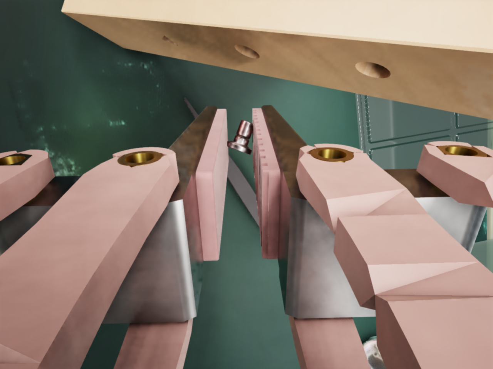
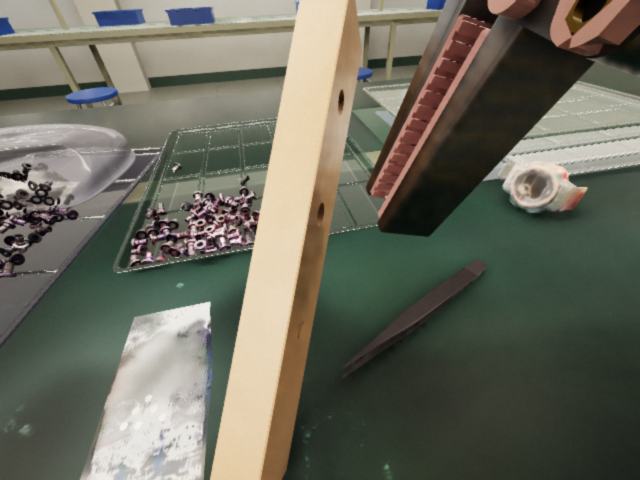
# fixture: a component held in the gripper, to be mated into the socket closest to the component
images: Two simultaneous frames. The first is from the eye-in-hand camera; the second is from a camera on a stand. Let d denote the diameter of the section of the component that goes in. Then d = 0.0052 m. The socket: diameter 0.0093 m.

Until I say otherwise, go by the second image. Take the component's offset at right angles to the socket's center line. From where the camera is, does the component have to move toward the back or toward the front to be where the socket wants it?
front
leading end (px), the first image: [248, 122]
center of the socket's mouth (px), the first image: [247, 51]
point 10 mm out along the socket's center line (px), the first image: [236, 79]
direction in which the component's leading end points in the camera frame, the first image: [0.35, -0.93, -0.11]
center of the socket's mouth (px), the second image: [320, 214]
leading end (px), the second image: [384, 201]
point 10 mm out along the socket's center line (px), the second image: [346, 218]
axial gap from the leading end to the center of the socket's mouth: 22.5 mm
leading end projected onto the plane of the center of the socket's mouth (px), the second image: [326, 193]
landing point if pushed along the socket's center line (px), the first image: [272, 59]
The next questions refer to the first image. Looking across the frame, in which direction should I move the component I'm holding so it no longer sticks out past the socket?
To the left.
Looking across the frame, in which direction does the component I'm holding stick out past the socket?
To the right.
